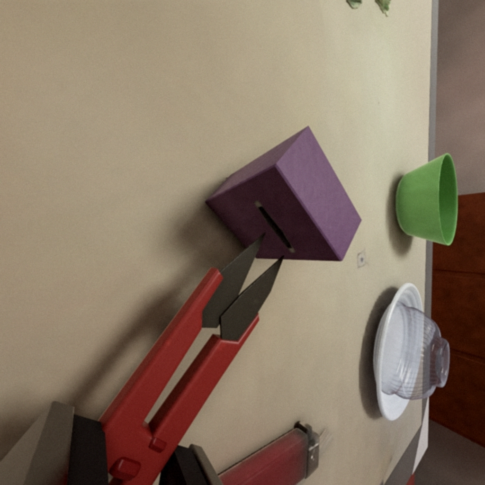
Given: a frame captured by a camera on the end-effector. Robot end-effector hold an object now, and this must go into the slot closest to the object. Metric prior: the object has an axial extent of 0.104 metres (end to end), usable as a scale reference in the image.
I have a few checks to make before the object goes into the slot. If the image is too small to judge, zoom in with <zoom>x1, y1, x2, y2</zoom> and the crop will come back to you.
<zoom>100, 170, 380, 450</zoom>
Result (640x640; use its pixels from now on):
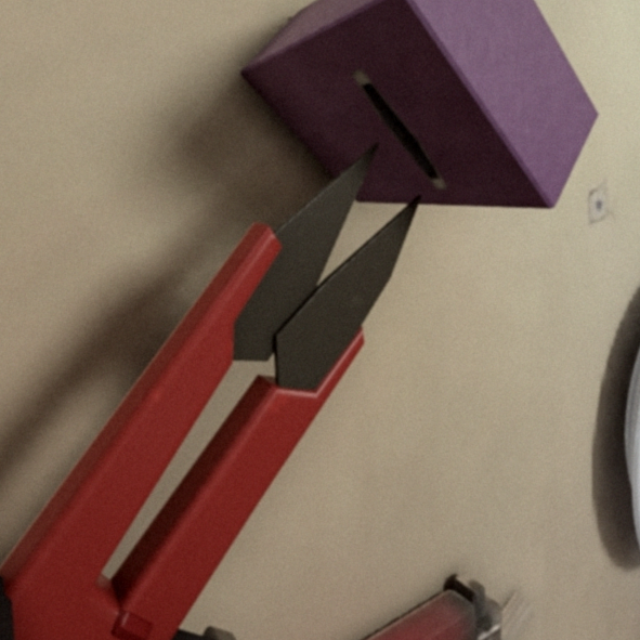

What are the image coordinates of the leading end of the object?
[399, 169]

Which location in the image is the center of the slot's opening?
[403, 134]

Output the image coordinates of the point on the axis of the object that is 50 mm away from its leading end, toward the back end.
[186, 478]

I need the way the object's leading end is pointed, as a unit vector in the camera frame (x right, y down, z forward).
[0.56, -0.72, 0.41]

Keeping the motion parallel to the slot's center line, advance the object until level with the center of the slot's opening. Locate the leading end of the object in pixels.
[410, 153]

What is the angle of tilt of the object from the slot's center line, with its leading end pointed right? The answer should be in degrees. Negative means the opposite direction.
0.6

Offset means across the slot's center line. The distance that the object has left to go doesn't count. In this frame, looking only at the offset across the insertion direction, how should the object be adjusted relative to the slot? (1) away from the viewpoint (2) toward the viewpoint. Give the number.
2
